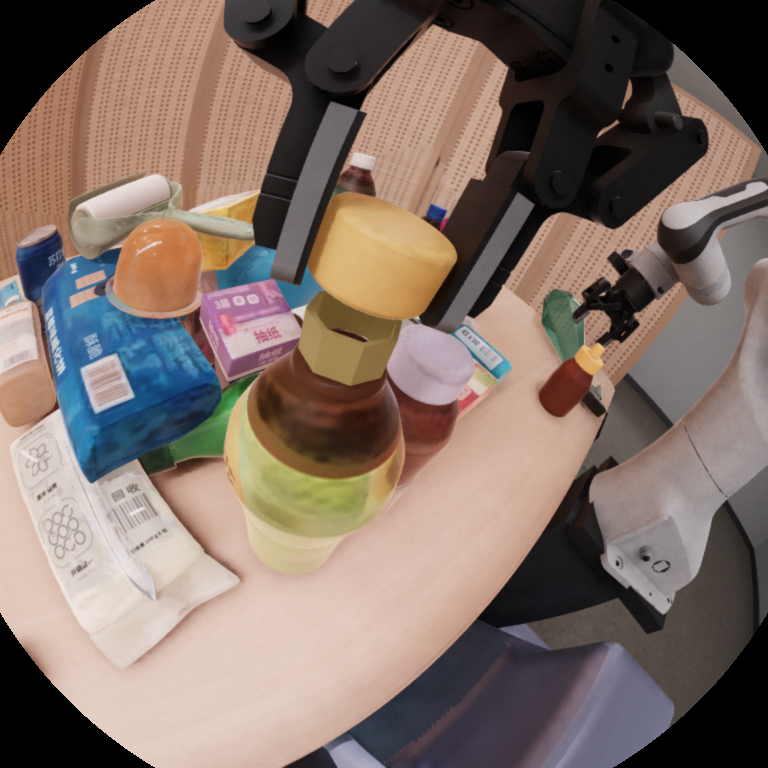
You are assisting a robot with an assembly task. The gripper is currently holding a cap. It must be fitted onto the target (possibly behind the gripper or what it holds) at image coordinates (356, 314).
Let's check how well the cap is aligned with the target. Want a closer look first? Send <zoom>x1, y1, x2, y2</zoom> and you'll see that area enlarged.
<zoom>230, 180, 470, 420</zoom>
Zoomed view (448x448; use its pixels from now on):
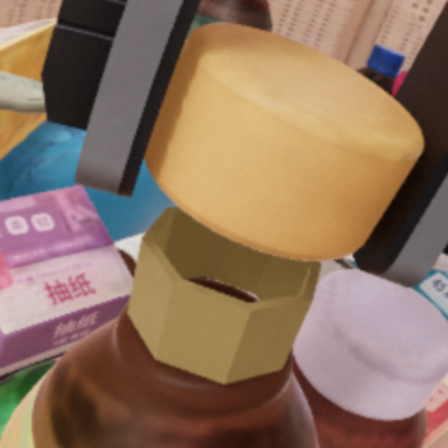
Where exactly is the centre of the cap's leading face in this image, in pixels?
(257, 185)
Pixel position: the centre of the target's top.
(235, 250)
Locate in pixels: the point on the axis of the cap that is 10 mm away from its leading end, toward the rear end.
(290, 119)
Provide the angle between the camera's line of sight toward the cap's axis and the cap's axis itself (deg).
63.5
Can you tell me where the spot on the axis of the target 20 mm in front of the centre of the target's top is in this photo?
(281, 116)
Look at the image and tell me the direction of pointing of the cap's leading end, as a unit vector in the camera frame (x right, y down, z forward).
[-0.42, 0.61, 0.67]
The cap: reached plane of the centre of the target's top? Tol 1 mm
no
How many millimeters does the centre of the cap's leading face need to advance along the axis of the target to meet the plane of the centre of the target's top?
10.0 mm
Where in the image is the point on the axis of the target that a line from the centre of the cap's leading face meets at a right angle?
(257, 186)
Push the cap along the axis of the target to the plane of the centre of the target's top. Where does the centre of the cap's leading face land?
(235, 248)
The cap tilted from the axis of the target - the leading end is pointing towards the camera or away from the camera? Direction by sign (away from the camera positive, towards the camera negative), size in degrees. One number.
+2.4
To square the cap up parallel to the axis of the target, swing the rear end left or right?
left
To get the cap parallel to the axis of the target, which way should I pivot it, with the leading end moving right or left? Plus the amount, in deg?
6.8 degrees right
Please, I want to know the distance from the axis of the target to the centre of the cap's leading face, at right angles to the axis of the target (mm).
0.4
